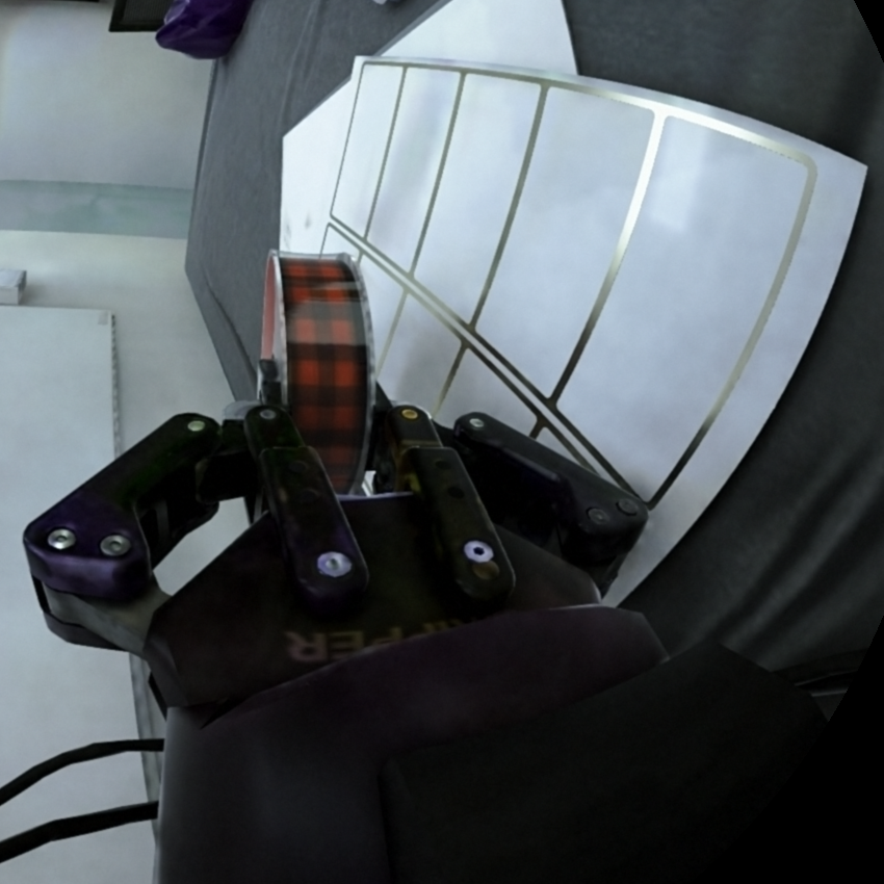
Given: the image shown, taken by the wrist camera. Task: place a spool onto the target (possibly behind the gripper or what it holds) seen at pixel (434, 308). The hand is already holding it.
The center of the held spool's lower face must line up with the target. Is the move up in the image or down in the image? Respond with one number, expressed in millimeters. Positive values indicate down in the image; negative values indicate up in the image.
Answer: -32
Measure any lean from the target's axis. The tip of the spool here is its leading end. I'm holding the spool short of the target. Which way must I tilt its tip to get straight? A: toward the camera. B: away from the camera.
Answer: B
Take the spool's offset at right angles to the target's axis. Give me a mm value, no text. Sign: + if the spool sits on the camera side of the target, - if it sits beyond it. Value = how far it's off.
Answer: 7
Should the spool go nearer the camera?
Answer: No
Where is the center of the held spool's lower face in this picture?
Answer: [340, 383]
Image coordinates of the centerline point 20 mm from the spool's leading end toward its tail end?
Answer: [288, 381]
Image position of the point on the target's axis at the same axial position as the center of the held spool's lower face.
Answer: [335, 299]
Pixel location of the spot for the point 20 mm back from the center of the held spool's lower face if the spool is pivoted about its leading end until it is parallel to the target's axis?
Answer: [291, 382]
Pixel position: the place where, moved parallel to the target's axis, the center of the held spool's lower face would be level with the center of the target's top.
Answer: [441, 383]
